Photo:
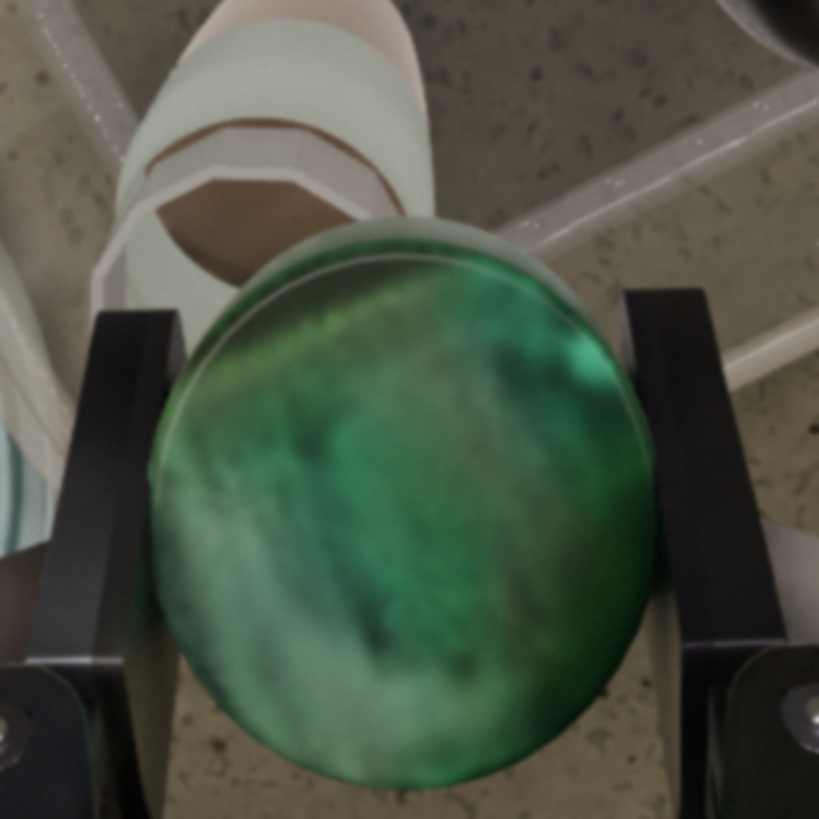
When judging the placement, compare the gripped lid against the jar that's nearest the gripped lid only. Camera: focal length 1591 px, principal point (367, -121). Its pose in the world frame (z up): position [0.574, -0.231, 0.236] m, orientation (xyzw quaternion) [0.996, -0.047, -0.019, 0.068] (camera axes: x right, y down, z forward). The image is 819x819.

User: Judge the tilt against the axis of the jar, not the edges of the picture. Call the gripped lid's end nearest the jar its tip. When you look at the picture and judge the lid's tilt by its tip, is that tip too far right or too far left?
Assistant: The tip is too far right.

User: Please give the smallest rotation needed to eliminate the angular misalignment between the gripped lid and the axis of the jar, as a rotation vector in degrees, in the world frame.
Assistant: [15, -1, 0]

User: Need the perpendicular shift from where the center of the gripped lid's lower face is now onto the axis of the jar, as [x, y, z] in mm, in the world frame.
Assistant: [-17.3, -0.4, 0.0]

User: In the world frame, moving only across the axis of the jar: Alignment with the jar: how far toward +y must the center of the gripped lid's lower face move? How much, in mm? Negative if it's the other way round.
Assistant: 0

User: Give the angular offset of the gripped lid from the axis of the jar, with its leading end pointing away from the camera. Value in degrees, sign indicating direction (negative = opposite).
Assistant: 15

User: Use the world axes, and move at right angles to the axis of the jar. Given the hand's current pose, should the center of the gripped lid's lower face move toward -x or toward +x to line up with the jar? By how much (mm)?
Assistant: -x, 17 mm

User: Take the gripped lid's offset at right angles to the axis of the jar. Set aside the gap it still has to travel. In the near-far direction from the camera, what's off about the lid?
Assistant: It's too near the camera.

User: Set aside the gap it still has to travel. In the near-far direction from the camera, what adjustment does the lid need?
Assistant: Move it farther from the camera.

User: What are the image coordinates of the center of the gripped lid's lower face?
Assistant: (405, 457)

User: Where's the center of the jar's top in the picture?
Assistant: (250, 322)

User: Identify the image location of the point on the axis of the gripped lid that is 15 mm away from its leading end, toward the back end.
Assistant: (402, 502)

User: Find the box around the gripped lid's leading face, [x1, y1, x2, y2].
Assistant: [176, 216, 638, 706]

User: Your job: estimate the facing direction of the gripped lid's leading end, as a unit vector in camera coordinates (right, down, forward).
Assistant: [0.04, 0.12, 0.99]

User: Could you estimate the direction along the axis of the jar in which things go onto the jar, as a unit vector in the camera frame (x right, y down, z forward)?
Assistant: [0.03, -0.14, 0.99]

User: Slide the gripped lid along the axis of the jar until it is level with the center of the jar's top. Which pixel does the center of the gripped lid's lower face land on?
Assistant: (407, 306)

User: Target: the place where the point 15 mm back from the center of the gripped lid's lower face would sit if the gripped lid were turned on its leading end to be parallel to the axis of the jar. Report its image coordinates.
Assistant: (404, 551)

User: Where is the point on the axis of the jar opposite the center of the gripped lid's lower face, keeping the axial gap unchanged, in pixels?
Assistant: (212, 476)
